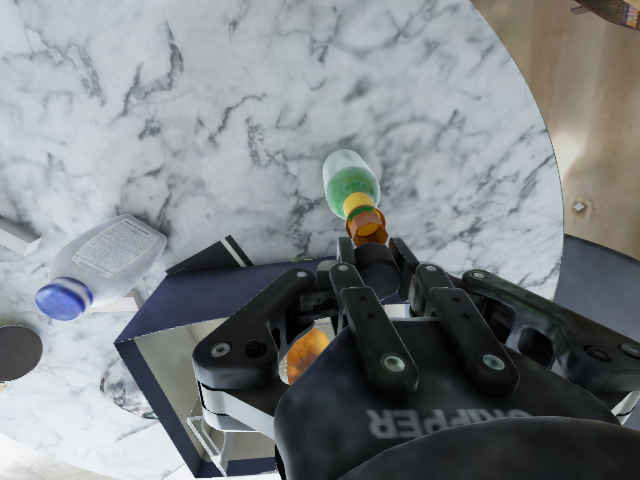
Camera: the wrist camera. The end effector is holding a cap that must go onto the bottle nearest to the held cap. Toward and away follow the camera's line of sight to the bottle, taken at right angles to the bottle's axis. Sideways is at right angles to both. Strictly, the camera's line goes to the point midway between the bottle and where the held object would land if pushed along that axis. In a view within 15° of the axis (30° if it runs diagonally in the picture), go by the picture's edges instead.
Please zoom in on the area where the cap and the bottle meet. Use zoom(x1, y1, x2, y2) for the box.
zoom(310, 190, 430, 310)
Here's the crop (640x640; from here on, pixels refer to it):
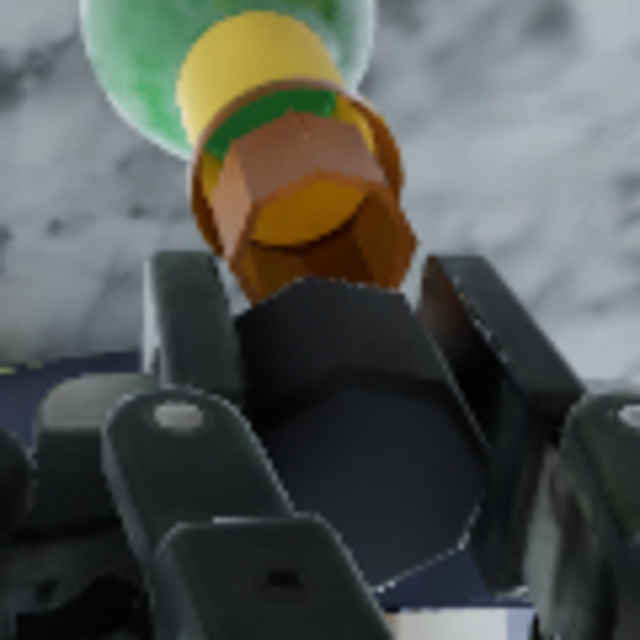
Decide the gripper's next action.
Move the cap 5.3 mm right and 5.8 mm closer to the camera. Then guide it straight on.
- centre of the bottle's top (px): [324, 255]
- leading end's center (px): [319, 378]
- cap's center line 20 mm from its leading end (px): [356, 483]
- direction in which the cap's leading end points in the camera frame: [-0.02, -0.44, 0.90]
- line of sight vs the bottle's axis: 29°
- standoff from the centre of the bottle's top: 15.0 mm
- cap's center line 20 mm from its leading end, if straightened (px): [356, 486]
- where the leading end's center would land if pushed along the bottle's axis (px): [296, 311]
